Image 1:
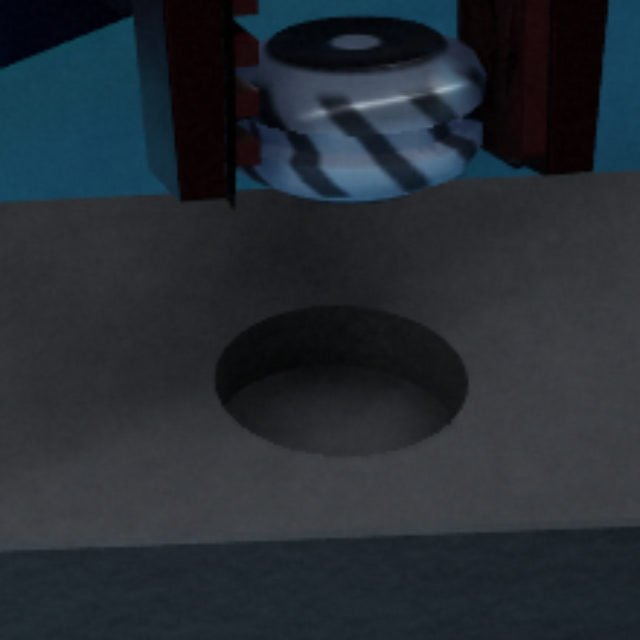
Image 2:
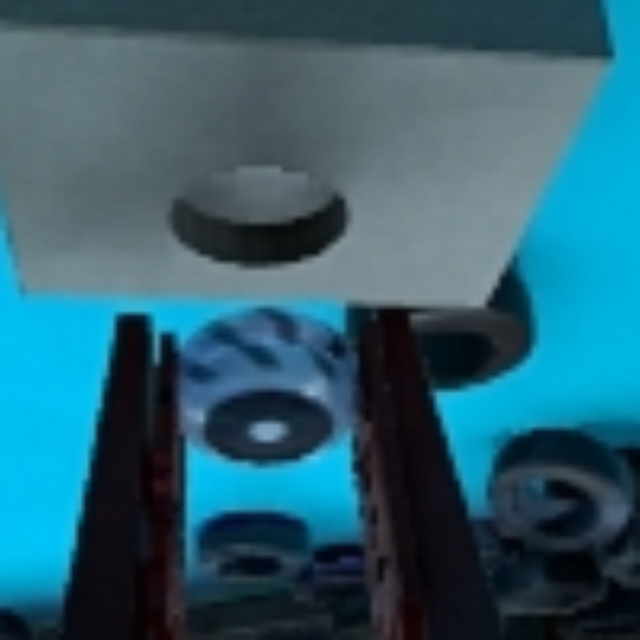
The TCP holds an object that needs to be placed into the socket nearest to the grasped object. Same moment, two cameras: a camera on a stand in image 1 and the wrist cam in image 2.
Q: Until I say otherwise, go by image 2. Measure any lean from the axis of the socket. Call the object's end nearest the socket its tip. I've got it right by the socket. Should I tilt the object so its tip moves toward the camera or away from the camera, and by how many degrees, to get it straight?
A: Tip toward the camera, 12°

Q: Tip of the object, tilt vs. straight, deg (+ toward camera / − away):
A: -12°

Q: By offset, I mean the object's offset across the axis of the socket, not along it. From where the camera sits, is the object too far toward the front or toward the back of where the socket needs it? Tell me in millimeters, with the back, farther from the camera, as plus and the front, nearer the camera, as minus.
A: -2.5 mm

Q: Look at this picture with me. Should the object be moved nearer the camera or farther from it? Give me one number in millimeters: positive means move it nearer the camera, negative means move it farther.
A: -2.5 mm

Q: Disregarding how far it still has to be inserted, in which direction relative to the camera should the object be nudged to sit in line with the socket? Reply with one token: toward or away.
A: away
